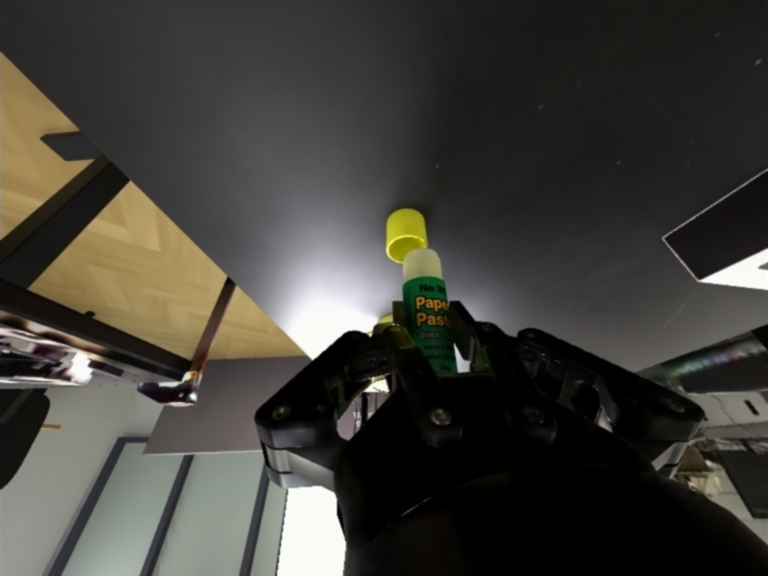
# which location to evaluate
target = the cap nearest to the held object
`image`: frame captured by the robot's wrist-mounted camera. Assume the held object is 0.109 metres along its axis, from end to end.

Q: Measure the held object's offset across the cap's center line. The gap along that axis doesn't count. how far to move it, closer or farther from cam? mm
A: closer, 5.6 mm
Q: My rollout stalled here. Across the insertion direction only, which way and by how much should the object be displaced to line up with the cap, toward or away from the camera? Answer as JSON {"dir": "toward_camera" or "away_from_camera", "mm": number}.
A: {"dir": "toward_camera", "mm": 5.6}
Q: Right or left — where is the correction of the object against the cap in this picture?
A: Left
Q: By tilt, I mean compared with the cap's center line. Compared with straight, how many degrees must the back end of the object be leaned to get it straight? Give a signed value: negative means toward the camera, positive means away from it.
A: -7°
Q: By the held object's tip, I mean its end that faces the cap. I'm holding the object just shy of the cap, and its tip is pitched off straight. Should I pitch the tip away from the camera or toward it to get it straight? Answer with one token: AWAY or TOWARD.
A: AWAY
